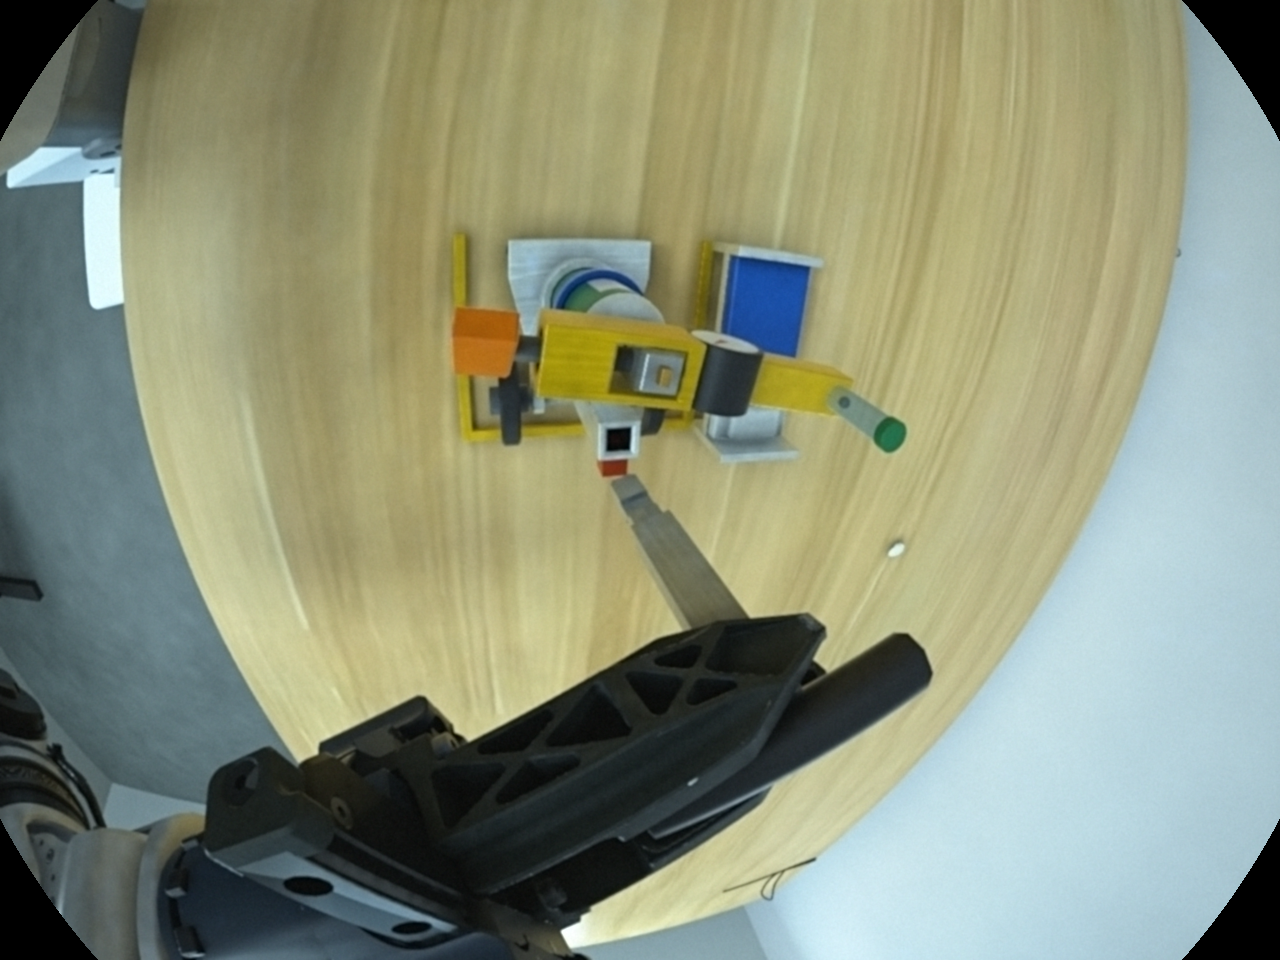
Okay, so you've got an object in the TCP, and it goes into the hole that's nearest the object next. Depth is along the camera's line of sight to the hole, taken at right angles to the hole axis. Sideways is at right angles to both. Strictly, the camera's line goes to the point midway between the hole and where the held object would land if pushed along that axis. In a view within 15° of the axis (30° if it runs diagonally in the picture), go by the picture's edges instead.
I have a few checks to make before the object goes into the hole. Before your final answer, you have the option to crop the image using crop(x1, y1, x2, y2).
crop(520, 380, 700, 560)
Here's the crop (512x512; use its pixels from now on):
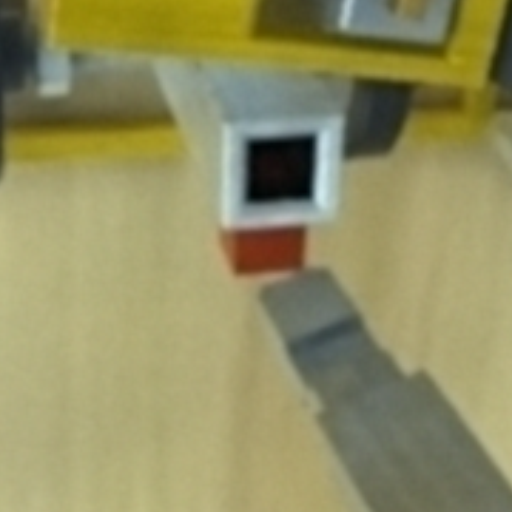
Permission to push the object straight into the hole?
Not yet. Tilt the object's tail end 4° to the left, pivoting on its leading end. Roll it 17° clockwise, as seen from its tail end. Move the object 6.1 mm to the right and 5.2 mm nearer to the camera. Then push it straight in.
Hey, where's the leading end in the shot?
(291, 297)
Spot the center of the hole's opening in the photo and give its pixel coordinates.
(283, 173)
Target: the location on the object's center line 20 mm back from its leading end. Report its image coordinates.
(347, 383)
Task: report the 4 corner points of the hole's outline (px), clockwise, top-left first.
(244, 138), (324, 133), (320, 206), (242, 212)
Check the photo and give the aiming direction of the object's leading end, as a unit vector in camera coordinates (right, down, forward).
[-0.32, -0.45, 0.83]
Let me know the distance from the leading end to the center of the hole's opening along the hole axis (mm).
18.0 mm
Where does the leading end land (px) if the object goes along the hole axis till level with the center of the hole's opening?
(257, 227)
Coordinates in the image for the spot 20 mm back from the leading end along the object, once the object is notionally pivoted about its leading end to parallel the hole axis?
(337, 391)
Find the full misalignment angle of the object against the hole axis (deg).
4°
